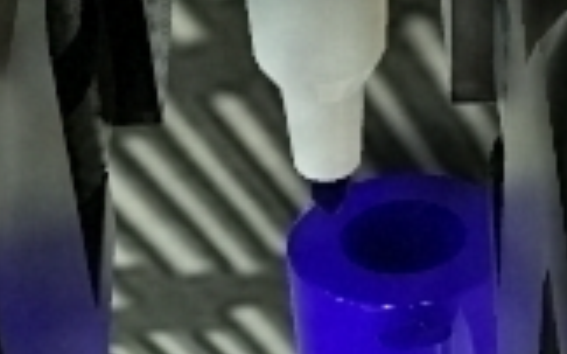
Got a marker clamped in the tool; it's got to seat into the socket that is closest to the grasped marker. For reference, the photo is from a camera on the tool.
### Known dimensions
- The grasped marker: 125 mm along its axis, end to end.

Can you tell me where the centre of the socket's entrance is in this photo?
[403, 237]

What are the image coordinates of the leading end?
[331, 214]

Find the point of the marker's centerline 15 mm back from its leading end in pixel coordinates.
[323, 107]

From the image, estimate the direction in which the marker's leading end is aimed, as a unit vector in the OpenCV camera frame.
[0.00, 0.73, 0.68]

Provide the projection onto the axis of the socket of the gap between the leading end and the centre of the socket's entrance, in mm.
5 mm

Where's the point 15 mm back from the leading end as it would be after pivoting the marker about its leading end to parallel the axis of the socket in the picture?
[324, 106]

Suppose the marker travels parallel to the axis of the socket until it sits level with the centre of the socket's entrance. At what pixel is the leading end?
[332, 246]

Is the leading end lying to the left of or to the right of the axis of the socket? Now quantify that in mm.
left, 7 mm

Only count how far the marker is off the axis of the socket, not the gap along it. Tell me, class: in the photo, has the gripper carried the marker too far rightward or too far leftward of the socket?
It has carried it too far leftward.

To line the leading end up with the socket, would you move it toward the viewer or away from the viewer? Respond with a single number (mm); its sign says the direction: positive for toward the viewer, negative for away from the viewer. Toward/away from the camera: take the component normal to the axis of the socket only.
-1

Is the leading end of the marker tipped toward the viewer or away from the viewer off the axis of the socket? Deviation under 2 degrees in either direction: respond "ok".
ok

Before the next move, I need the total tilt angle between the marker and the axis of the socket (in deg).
0 degrees
